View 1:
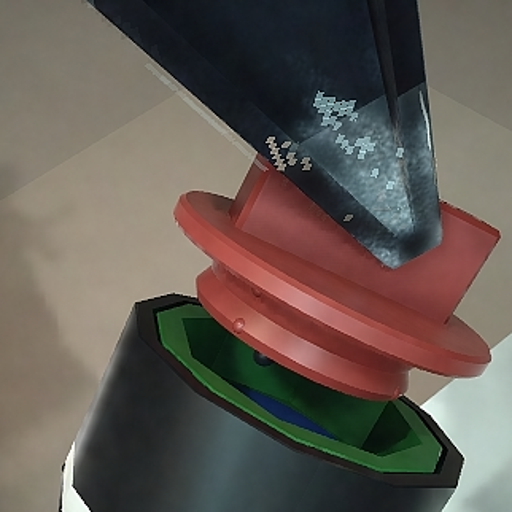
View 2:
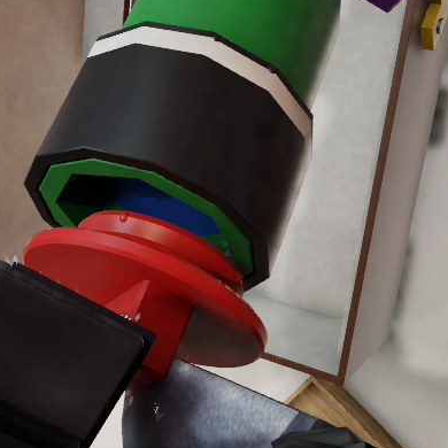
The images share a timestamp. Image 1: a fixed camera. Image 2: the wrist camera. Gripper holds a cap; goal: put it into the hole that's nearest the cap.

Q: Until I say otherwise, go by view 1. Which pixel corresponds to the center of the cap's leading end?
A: (297, 338)
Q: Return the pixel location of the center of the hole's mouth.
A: (300, 379)
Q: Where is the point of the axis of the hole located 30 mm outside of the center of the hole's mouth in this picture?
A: (386, 218)
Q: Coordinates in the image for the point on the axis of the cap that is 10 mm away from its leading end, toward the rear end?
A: (325, 288)
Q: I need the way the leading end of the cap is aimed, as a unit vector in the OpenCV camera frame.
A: [-0.42, 0.84, 0.35]
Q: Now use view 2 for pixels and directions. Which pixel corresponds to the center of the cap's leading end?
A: (161, 257)
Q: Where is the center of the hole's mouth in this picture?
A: (143, 230)
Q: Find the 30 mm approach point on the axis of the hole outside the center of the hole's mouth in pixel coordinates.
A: (93, 344)
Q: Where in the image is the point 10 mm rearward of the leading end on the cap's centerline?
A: (145, 295)
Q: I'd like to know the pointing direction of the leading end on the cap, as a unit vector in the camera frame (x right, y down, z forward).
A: [0.37, -0.85, 0.37]
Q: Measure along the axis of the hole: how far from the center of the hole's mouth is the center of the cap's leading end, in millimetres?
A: 5 mm
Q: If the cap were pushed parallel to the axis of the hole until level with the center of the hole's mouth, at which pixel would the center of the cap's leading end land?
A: (168, 240)
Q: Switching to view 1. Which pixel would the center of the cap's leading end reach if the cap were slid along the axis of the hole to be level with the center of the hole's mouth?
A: (284, 362)
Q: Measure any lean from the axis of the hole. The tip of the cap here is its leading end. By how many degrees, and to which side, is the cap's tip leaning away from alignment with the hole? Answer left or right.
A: 2 degrees, left
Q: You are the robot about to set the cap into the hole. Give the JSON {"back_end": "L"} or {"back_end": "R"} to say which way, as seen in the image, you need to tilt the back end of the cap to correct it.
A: {"back_end": "L"}
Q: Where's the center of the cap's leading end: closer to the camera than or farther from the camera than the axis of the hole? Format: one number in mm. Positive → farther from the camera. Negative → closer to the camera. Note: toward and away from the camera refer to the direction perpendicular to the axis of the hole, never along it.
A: 5
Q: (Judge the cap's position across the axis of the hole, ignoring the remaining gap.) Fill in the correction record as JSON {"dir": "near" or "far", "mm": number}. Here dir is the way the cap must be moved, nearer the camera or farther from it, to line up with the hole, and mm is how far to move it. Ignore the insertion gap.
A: {"dir": "near", "mm": 5}
